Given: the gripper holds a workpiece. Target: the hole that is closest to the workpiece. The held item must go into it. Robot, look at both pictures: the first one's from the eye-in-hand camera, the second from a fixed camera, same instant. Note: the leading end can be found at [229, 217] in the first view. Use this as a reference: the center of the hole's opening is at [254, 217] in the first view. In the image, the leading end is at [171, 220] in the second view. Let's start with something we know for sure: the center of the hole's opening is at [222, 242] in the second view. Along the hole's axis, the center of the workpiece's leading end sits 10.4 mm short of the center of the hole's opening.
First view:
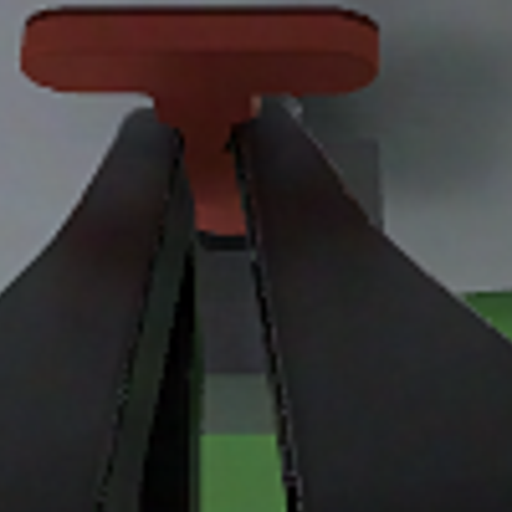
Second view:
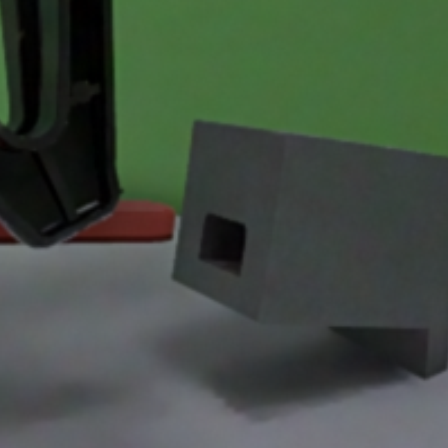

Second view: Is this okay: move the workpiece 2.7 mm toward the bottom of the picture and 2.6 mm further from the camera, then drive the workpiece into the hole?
No. Swing the workpiece's back end 5 degrees toward the top of the picture, pivoting on its leading end. Roll it 3 degrees anticlockwise, as seen from its back end. Then make that move, and push it straight in.
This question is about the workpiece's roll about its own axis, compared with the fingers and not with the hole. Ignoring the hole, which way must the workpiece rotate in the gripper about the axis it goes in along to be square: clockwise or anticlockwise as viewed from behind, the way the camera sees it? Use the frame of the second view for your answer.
anticlockwise
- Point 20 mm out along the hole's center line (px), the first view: [244, 160]
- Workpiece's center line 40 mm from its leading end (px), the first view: [193, 48]
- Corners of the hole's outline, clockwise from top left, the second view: [205, 211], [248, 225], [240, 277], [198, 259]
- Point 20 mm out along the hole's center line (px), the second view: [101, 233]
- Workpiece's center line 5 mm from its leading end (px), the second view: [140, 220]
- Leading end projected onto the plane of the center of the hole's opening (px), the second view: [232, 225]
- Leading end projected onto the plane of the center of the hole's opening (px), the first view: [235, 244]
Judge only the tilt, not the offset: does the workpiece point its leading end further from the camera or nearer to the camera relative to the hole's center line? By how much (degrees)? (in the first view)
Nearer, 5 degrees
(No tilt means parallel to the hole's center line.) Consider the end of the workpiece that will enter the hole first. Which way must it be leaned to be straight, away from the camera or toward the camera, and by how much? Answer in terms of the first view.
Away from the camera, 5°
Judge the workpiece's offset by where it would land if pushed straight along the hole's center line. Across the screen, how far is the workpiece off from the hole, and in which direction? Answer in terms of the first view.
2.7 mm to the left
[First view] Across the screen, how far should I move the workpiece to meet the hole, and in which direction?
2.7 mm to the right
